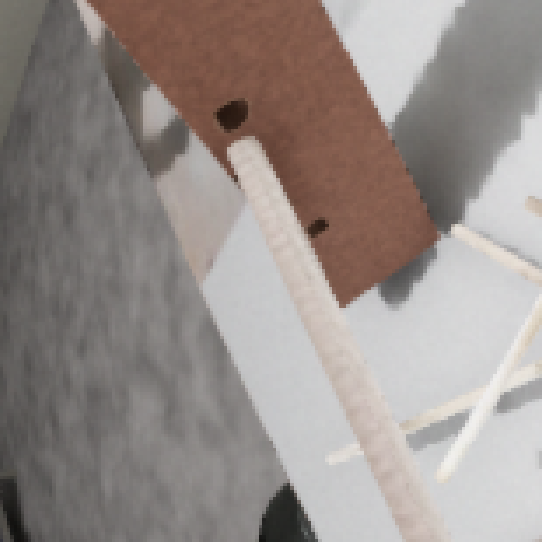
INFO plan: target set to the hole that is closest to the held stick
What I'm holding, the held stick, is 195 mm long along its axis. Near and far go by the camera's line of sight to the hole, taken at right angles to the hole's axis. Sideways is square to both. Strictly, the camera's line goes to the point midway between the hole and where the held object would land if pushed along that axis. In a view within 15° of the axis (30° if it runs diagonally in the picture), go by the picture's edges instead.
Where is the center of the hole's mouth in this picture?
[233, 115]
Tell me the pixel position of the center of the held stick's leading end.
[245, 152]
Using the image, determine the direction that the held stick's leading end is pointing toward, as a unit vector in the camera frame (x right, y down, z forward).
[-0.30, -0.65, 0.70]
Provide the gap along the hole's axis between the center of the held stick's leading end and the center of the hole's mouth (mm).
8 mm
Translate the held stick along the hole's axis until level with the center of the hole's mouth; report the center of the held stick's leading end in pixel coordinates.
[228, 126]
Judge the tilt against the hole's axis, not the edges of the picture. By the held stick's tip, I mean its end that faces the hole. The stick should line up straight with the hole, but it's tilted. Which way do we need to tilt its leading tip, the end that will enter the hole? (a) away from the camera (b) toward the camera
b
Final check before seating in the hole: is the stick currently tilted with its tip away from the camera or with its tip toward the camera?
It is tilted with its tip 6° away from the camera.
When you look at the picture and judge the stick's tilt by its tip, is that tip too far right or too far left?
The tip is too far right.
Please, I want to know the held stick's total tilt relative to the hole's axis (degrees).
8°
